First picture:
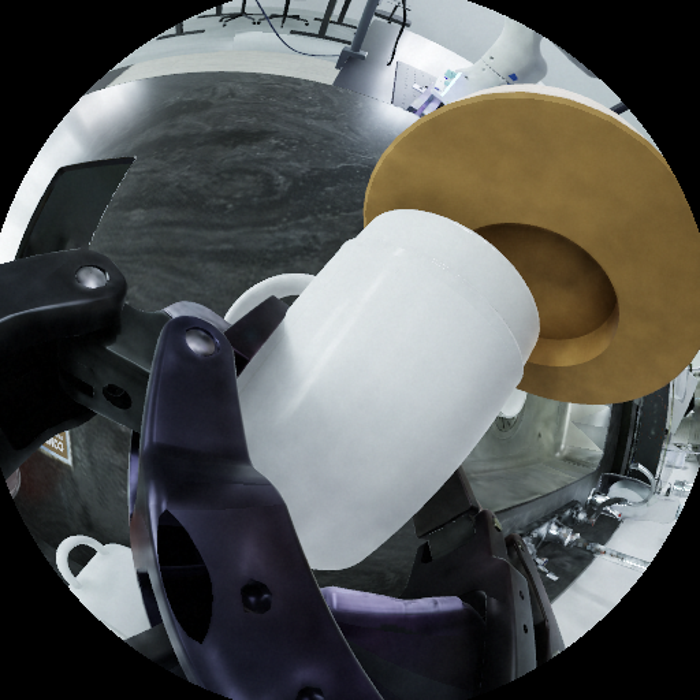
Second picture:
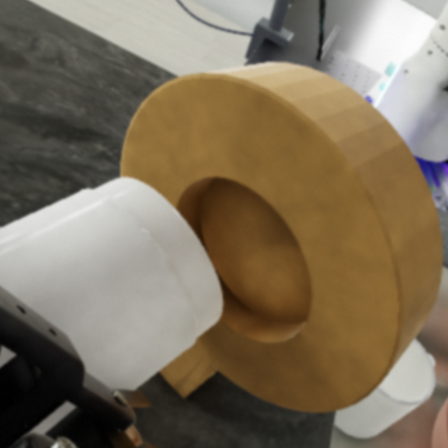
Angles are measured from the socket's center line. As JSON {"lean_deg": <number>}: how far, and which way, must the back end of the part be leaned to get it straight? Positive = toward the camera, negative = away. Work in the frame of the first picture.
{"lean_deg": 8.7}
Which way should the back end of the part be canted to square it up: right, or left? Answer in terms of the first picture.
It should be canted right.
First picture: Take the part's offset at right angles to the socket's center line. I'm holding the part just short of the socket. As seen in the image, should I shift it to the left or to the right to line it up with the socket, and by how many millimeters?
To the right, 27.7 mm
